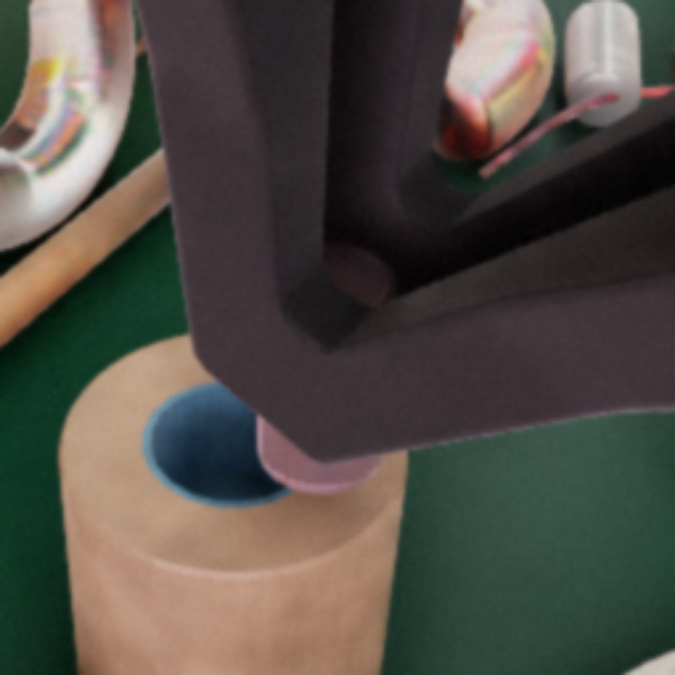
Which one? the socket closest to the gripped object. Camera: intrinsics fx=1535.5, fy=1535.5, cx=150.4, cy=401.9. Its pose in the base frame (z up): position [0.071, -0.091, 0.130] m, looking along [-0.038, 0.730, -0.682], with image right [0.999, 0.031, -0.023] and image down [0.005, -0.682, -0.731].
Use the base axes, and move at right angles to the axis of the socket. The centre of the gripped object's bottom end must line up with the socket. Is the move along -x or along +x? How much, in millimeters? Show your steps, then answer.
Move right ≈ -7.8 mm, along [1.00, -0.06, 0.00]
Move farther from the camera ≈ 5.6 mm, along [0.06, 1.00, 0.00]
x: -7.8 × 1.0 + 5.6 × 0.06 = -7.5 mm
Answer: -x, 7.5 mm
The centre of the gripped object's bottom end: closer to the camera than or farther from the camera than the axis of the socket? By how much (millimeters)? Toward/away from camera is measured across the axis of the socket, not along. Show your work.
Lower end at [320, 454], socket at [232, 441]
Gap along the axis ≈ 4.4 mm
Pushed straight in, it lands at [317, 490]
Its miss has a component of 45.0 px closer to the camera
Scale that way ≈ 7.99 px/mm
Offset = 45.0 / 7.99 = 5.6 mm
Answer: Closer, 5.6 mm
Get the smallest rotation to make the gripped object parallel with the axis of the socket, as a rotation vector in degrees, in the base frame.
[1, 1, 0]
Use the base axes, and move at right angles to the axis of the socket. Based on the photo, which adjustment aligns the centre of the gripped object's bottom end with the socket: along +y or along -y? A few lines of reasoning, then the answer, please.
Move right ≈ -7.8 mm, along [1.00, -0.06, 0.00]
Move farther from the camera ≈ 5.6 mm, along [0.06, 1.00, 0.00]
y: -7.8 × -0.06 + 5.6 × 1.0 = 6.1 mm
Answer: +y
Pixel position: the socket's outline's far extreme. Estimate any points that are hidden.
[236, 386]
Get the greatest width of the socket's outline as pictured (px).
164 px
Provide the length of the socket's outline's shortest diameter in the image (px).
115 px
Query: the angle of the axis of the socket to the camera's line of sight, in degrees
46°
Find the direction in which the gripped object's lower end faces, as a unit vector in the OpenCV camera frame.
[0.04, 0.74, 0.67]
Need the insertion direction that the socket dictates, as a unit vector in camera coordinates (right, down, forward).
[0.02, 0.73, 0.68]
